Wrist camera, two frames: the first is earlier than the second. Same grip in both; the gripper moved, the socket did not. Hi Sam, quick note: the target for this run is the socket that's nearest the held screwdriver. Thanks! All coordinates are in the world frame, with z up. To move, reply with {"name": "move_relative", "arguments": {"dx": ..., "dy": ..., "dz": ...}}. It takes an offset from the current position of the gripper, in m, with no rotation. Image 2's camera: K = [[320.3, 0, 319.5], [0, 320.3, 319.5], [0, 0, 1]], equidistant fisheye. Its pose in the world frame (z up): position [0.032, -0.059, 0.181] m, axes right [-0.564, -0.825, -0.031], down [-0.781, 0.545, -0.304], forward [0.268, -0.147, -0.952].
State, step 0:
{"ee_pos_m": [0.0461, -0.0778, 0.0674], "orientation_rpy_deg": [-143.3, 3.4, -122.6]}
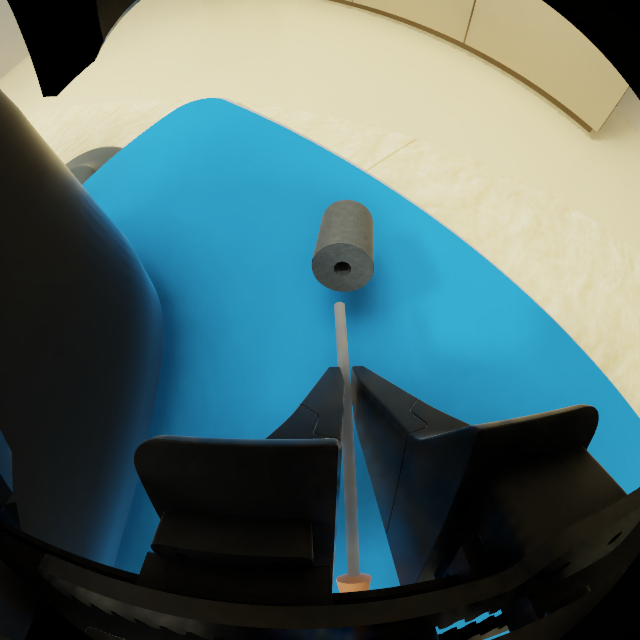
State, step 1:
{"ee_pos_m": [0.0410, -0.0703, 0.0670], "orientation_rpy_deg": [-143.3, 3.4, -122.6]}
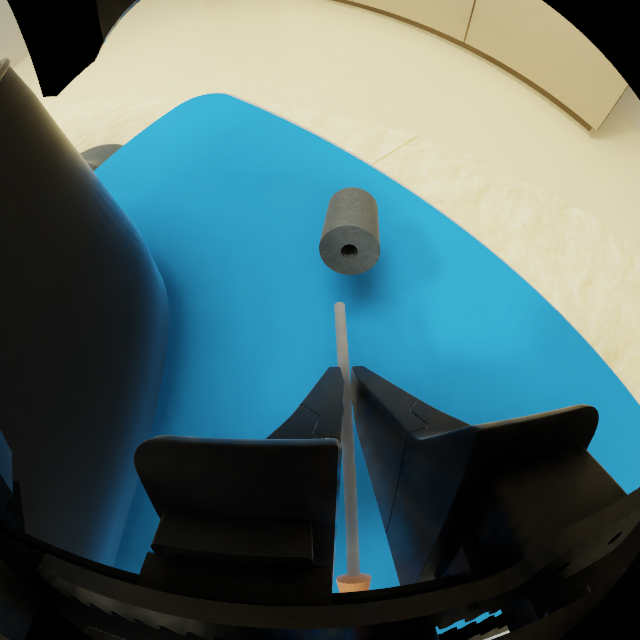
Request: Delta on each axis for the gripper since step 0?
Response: [-0.0051, 0.0075, -0.0004]
